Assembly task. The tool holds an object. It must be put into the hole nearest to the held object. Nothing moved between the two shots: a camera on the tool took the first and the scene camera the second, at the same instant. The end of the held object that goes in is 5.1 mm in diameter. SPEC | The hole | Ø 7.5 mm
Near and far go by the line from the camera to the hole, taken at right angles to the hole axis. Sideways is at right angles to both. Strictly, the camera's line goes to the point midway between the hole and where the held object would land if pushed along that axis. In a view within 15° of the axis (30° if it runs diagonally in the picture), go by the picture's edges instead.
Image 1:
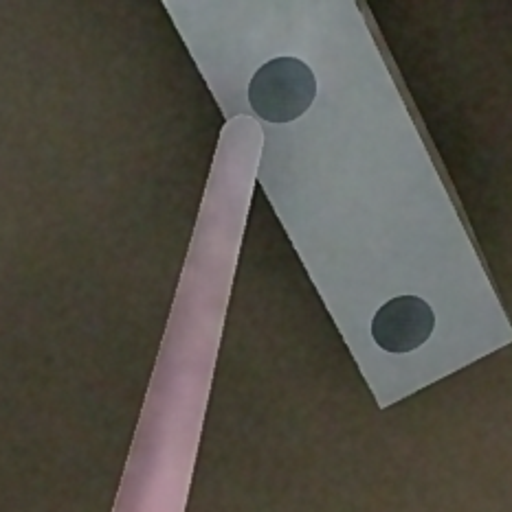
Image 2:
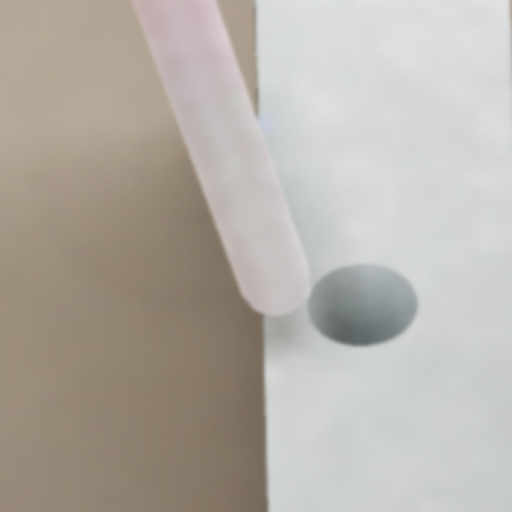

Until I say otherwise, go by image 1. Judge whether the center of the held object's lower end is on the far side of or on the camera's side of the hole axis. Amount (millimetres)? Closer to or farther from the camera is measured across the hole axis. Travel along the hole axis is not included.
far side, 1.8 mm
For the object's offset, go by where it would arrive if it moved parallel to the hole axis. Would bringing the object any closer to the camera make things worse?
No
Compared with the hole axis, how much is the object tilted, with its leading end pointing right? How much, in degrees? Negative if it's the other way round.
14
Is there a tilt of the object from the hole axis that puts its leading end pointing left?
no
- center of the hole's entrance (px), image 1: (282, 90)
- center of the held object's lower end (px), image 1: (244, 129)
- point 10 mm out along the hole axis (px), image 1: (295, 130)
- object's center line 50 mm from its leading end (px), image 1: (184, 368)
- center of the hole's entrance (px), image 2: (362, 304)
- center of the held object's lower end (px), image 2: (282, 301)
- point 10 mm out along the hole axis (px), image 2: (360, 205)
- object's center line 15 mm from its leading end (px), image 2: (225, 141)
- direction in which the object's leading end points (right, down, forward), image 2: [0.33, 0.66, 0.68]
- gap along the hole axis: 1.8 mm
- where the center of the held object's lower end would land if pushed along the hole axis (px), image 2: (283, 318)
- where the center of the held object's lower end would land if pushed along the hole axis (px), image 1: (242, 122)
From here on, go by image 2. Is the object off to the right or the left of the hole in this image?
The left
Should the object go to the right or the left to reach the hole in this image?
The right
